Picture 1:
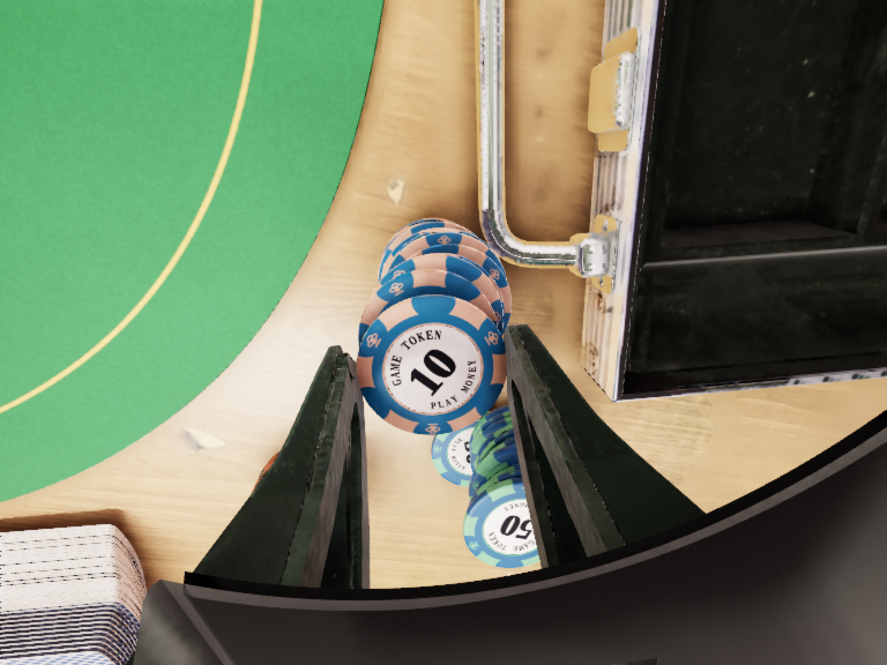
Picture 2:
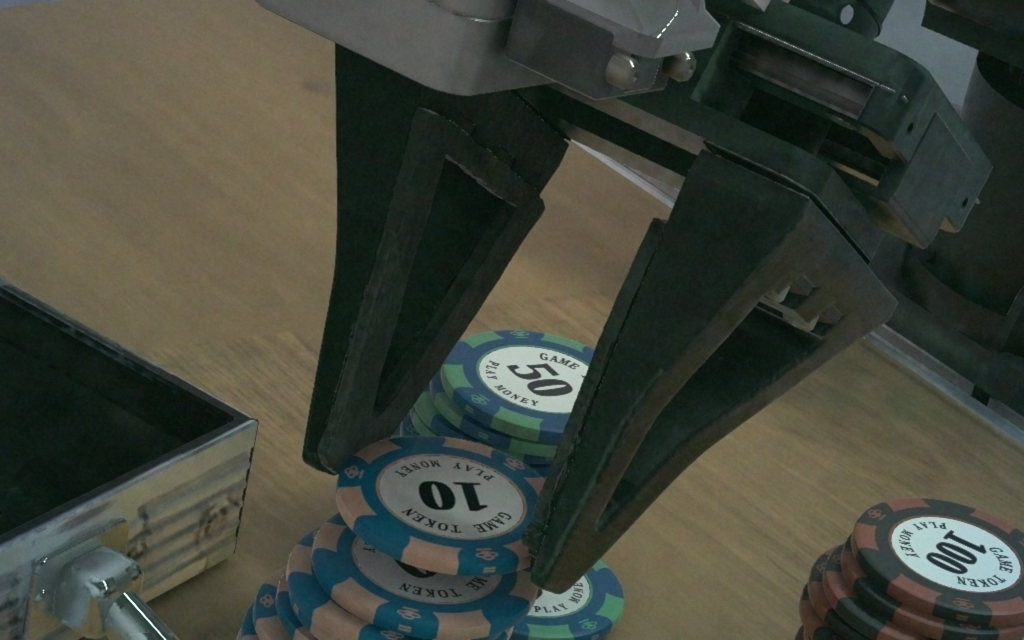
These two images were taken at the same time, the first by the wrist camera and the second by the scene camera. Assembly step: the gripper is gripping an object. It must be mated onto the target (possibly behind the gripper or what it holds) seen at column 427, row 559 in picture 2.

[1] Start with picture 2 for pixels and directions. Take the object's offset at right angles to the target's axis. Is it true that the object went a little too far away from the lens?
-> Yes
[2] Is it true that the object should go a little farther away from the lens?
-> No
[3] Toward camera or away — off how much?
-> 3.5 mm away from the camera.
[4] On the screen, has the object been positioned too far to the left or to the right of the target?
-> It has been positioned too far to the right.
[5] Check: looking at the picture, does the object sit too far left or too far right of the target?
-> Too far right
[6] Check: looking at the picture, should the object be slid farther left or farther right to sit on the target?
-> Farther left
